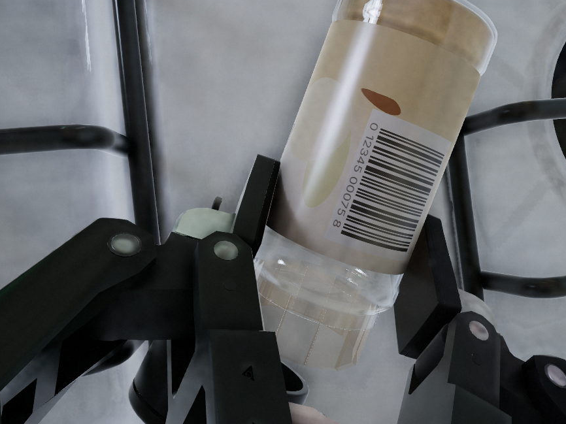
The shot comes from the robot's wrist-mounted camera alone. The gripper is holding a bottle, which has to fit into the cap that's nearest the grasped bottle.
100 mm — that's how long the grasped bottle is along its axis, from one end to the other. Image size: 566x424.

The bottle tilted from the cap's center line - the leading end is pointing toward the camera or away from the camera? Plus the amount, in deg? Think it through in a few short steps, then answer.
If it were straight, the bottle would be seen about 82° from end-on
It's seen about 69° from end-on
Its back end leans 82 - 69 = 13° toward the camera, so its leading end points away from the camera
Answer: Away, 13°
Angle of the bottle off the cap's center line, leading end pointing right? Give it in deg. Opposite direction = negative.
4
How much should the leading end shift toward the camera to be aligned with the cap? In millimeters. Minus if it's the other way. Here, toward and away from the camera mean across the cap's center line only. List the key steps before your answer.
Leading end at (297, 333), cap at (237, 354)
Gap along the axis ≈ 10.6 mm
Pushed straight in, it lands at (281, 368)
Its miss has a component of 6.0 px away from the camera
Scale that way ≈ 0.8 px/mm
Offset = 6.0 / 0.8 = 7.5 mm
Answer: 7.5
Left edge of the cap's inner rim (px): (171, 322)
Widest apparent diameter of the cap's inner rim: 147 px
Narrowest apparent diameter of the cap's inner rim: 34 px
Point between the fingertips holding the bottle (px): (338, 206)
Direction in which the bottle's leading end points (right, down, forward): [-0.35, 0.93, 0.05]
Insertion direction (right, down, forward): [-0.42, 0.89, -0.17]
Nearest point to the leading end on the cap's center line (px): (254, 318)
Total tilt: 14°
